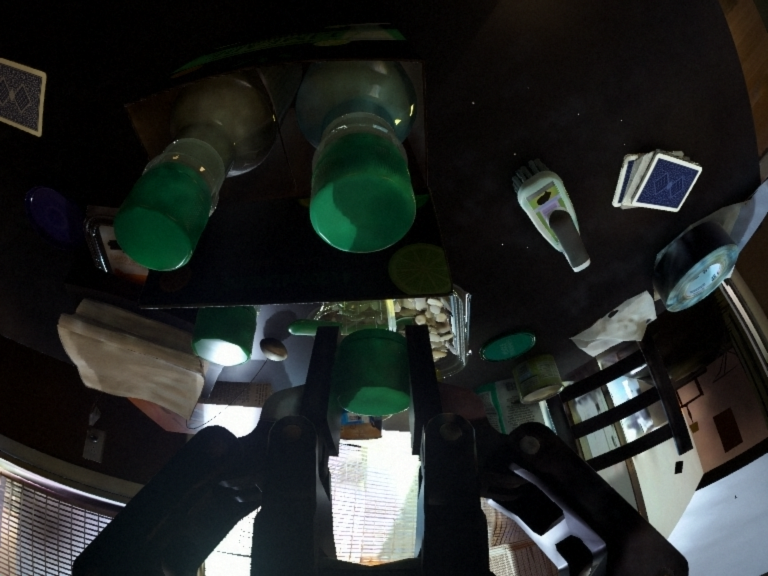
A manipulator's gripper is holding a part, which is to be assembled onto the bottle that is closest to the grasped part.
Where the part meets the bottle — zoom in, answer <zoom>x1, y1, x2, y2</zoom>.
<zoom>290, 240, 450, 400</zoom>
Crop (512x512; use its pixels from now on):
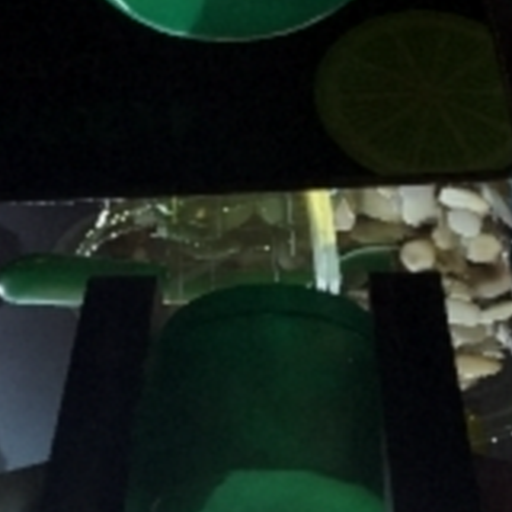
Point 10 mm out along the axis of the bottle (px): (259, 378)
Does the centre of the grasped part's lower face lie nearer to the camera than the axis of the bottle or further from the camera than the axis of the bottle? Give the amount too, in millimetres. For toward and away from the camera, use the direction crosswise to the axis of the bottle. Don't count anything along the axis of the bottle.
Nearer, 2.5 mm
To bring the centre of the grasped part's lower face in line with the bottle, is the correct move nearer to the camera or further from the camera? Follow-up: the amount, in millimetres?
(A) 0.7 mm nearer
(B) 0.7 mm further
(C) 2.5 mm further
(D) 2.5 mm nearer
C
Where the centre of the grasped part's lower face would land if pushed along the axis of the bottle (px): (268, 286)
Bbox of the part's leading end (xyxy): [158, 281, 389, 409]
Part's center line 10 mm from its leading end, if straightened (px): (281, 436)
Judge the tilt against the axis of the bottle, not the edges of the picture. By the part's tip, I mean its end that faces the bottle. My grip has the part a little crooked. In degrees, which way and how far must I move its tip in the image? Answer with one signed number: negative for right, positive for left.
5°
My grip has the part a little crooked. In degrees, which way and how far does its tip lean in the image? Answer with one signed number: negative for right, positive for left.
-5°
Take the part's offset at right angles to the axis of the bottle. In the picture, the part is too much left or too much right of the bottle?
Too much right
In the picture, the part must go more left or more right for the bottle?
More left
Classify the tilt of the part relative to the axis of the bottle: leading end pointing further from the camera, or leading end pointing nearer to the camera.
Further
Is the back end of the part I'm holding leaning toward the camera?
Yes.
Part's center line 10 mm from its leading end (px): (272, 433)
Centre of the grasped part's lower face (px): (273, 351)
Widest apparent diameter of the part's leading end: 231 px
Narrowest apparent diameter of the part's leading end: 128 px
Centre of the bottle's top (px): (253, 299)
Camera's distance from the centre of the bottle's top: 12.1 cm
